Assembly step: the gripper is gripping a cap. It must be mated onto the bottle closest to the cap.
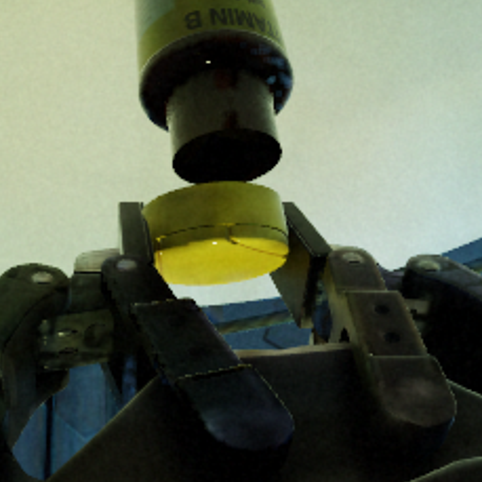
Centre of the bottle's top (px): (227, 160)
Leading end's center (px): (211, 210)
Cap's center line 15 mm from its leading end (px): (216, 262)
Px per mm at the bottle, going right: 3.4
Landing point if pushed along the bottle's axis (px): (206, 165)
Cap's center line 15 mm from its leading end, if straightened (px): (216, 260)
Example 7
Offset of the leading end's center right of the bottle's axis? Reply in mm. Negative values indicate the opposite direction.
-6.1
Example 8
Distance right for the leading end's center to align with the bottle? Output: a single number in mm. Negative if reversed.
6.1
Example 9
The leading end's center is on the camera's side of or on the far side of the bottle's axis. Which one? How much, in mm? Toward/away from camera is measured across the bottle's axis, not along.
Far side, 1.5 mm
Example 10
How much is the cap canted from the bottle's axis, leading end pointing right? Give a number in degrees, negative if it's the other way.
1
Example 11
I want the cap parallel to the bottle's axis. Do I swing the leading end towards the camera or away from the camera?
Away
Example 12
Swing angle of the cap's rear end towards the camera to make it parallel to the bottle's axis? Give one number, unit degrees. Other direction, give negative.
5
